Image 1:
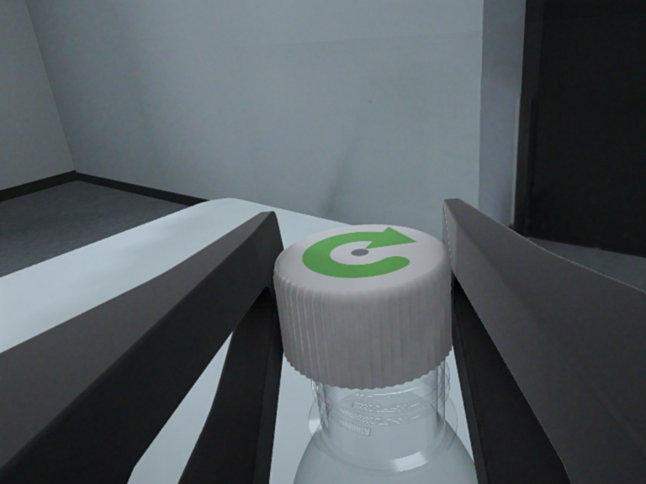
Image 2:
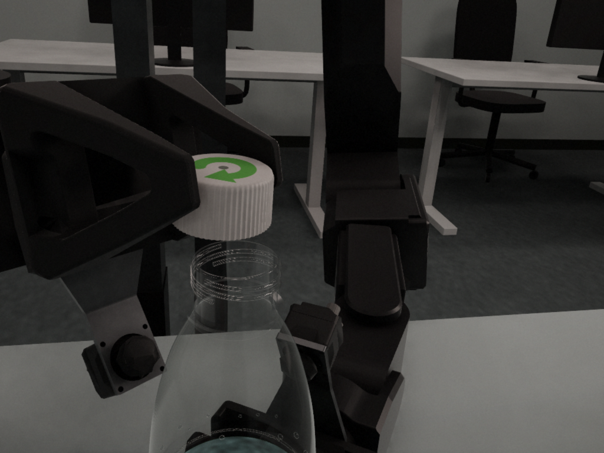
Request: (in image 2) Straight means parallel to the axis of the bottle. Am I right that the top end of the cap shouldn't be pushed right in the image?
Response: Yes
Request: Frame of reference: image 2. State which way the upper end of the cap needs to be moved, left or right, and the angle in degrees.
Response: Left, 2 degrees
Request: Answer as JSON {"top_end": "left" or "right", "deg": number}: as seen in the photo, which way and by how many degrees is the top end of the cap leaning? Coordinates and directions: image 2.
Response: {"top_end": "right", "deg": 2}
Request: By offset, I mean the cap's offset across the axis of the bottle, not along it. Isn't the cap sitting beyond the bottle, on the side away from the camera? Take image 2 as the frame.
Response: Yes
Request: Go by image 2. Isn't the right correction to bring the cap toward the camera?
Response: Yes
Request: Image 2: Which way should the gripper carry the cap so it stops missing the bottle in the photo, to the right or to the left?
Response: It should carry it to the right.
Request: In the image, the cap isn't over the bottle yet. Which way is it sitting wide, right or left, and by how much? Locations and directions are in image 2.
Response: Left, 4.5 mm
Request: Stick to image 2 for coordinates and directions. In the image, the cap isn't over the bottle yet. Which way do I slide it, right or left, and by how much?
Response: Right, 4.5 mm
